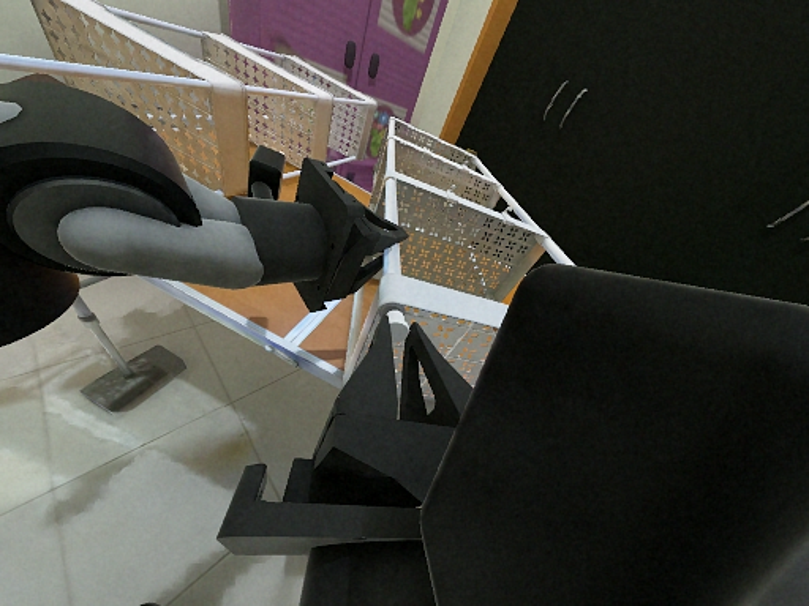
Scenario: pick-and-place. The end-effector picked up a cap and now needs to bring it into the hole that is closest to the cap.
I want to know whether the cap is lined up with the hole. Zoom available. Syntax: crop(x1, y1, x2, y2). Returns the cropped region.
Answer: crop(300, 220, 460, 380)
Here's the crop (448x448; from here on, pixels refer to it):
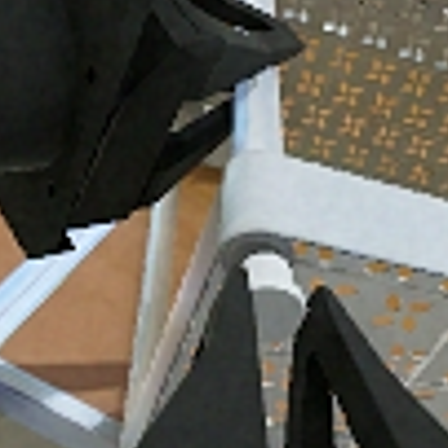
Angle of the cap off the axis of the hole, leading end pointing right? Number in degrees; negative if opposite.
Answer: -1
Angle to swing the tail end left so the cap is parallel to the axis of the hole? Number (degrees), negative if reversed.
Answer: 1
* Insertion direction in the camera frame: [-0.04, -0.70, 0.72]
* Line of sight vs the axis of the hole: 46 degrees
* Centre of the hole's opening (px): (257, 260)
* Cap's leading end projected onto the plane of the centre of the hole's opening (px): (264, 262)
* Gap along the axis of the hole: 3.3 mm
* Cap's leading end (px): (264, 271)
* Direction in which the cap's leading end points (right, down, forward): [-0.05, -0.60, 0.80]
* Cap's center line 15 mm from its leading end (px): (266, 314)
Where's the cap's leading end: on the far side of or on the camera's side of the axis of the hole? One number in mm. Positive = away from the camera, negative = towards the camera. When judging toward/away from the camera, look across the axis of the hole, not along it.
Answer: 0.6
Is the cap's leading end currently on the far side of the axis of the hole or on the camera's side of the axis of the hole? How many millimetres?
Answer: Far side, 0.6 mm
